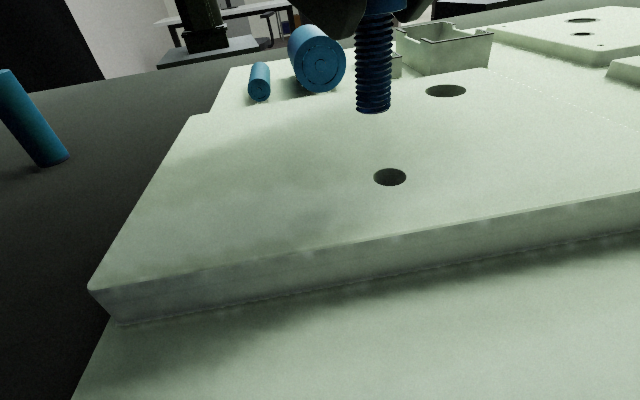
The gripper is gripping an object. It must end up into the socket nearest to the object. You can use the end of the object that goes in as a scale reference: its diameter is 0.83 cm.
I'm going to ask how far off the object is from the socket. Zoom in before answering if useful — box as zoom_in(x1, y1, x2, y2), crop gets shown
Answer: zoom_in(210, 0, 490, 280)
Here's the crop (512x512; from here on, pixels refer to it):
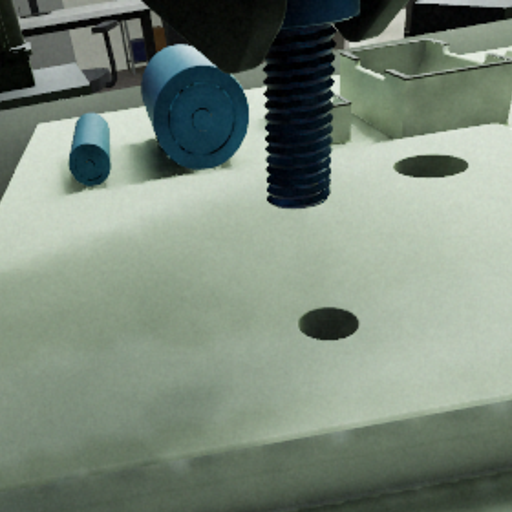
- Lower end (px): (298, 198)
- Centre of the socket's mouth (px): (328, 322)
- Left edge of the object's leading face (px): (266, 200)
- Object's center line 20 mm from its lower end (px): (298, 22)
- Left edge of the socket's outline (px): (298, 323)
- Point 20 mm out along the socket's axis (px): (330, 196)
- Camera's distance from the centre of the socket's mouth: 8.7 cm
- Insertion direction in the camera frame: [0.12, 0.79, 0.60]
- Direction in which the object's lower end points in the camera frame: [0.10, 0.80, 0.59]
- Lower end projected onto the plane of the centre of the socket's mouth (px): (300, 325)
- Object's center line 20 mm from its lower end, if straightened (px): (295, 23)

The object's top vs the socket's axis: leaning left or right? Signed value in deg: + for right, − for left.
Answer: 1

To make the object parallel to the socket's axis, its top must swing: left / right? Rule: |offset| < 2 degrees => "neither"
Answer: neither

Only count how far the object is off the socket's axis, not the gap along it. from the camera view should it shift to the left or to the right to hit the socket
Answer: to the right

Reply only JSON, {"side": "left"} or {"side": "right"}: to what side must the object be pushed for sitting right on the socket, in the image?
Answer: {"side": "right"}
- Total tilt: 1 degree
